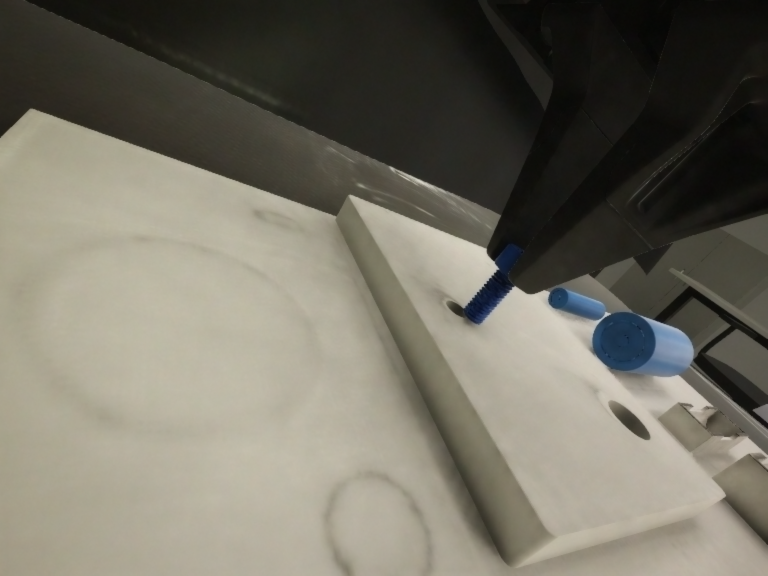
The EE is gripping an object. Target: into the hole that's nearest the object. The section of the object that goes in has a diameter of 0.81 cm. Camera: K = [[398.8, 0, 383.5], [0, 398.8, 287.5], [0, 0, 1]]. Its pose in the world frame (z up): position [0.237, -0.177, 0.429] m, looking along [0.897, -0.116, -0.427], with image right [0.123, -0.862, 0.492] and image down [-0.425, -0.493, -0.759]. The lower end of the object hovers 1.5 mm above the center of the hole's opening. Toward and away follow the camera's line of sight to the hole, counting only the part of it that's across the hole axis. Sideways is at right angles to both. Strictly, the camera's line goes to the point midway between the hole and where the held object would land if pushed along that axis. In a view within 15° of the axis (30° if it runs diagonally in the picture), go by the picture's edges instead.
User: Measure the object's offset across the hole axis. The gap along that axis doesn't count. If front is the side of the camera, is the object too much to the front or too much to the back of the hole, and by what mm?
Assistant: Too much to the front, 1.6 mm.
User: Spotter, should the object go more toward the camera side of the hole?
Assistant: No
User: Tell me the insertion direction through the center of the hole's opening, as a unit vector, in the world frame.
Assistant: [0.00, 0.00, -1.00]
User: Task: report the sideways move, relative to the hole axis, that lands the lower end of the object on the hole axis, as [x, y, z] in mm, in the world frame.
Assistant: [3.4, 4.9, 0.0]
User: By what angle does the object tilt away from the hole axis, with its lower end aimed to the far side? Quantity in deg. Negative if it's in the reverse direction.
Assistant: -3
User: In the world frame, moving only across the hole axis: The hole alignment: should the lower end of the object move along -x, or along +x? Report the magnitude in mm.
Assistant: +x, 3.4 mm
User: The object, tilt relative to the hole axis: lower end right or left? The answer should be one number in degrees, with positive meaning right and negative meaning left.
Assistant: -2
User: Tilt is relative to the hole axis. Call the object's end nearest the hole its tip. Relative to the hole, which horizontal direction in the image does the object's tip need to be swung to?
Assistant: Right
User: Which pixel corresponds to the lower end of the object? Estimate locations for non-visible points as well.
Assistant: [471, 316]
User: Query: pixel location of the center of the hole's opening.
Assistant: [457, 308]
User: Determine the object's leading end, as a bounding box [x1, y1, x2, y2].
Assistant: [462, 308, 480, 325]
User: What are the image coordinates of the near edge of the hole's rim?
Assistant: [453, 312]
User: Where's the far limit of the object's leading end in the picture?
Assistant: [473, 313]
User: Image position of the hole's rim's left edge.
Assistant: [446, 301]
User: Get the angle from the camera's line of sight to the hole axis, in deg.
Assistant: 68°
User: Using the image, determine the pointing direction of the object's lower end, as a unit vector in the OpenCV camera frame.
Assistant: [-0.54, 0.75, 0.39]
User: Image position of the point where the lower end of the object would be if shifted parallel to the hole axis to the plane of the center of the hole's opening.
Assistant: [469, 320]
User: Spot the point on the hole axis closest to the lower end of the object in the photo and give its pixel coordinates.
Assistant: [459, 305]
